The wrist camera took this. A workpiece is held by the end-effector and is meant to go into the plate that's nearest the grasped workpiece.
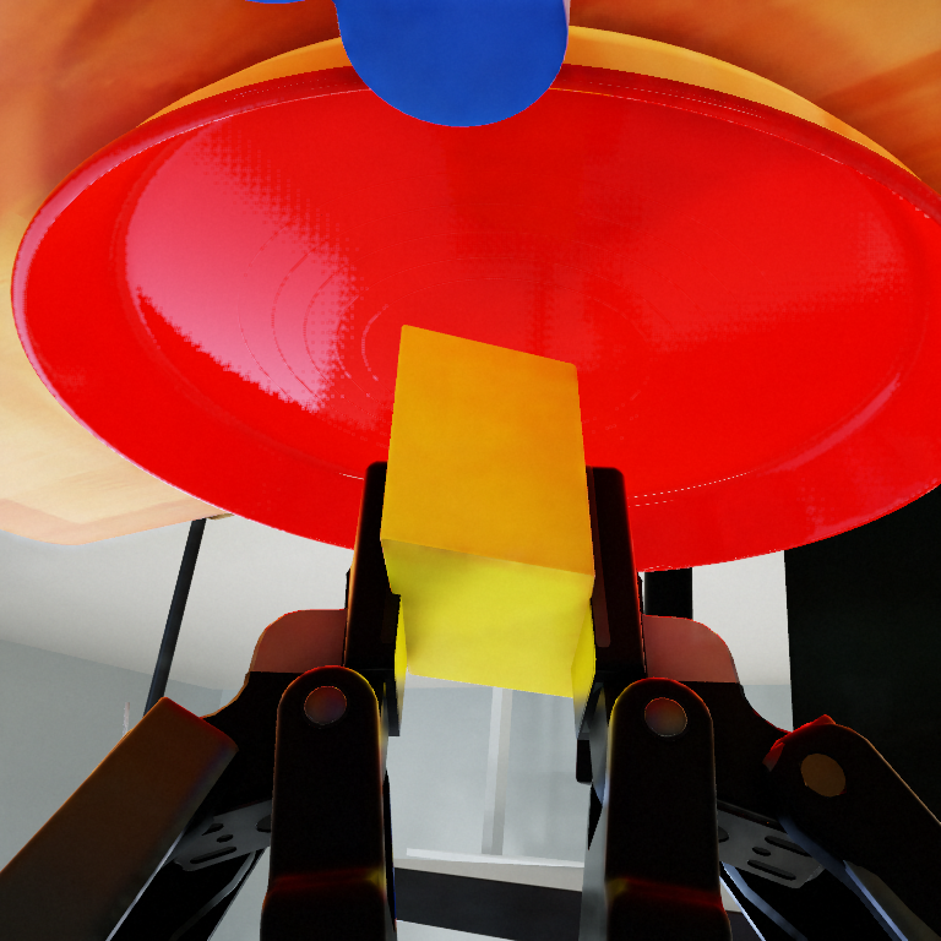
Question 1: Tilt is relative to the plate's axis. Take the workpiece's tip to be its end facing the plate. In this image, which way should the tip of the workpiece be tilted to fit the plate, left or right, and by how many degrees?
Right, 4 degrees

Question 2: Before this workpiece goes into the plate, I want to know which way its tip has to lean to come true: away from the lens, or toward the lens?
Toward the lens

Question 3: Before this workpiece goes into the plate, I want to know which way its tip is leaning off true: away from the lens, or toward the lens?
Away from the lens

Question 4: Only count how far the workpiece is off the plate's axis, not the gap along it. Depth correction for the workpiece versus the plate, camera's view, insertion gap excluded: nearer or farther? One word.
farther

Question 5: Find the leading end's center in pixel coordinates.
[492, 426]

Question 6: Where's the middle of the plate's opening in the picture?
[500, 443]

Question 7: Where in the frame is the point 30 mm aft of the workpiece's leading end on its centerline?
[492, 574]

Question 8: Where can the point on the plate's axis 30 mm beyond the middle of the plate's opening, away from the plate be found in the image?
[489, 585]

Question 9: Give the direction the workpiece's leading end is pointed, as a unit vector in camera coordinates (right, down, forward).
[0.02, -0.78, 0.63]

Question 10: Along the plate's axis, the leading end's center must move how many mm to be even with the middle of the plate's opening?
8.8 mm

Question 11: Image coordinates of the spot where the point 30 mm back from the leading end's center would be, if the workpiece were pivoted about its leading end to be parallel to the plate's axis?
[478, 594]

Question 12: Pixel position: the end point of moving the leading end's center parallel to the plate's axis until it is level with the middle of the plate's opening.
[496, 381]
